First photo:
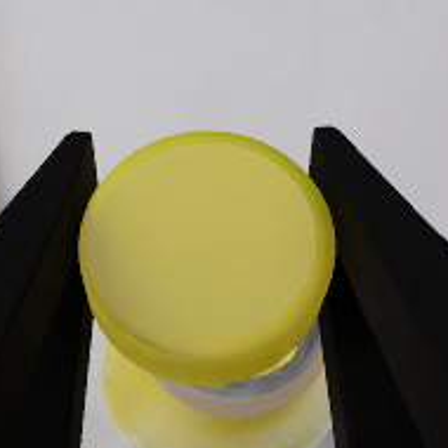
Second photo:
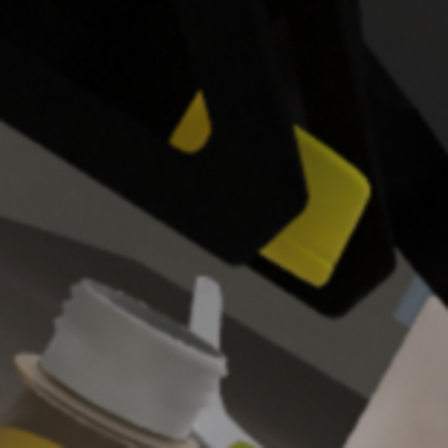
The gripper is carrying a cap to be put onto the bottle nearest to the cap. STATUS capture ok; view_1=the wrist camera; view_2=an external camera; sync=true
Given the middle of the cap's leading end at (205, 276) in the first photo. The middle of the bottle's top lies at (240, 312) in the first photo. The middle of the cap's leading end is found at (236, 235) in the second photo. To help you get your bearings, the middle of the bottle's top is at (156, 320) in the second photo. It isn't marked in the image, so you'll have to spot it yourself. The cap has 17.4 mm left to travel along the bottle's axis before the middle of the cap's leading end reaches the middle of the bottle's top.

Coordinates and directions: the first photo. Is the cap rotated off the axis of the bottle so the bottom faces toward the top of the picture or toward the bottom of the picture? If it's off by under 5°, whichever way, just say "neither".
neither

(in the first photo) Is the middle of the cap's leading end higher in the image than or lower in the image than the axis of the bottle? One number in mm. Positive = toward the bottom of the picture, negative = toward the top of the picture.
-2.1

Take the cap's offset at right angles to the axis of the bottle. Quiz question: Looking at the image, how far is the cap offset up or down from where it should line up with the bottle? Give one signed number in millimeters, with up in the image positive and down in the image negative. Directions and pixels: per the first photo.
+2.1 mm

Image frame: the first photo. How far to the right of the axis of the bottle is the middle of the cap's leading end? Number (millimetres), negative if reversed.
-5.5
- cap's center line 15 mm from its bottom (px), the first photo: (207, 245)
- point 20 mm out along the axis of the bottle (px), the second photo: (216, 203)
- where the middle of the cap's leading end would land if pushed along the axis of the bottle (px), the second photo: (185, 333)
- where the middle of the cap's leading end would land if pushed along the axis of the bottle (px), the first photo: (204, 300)
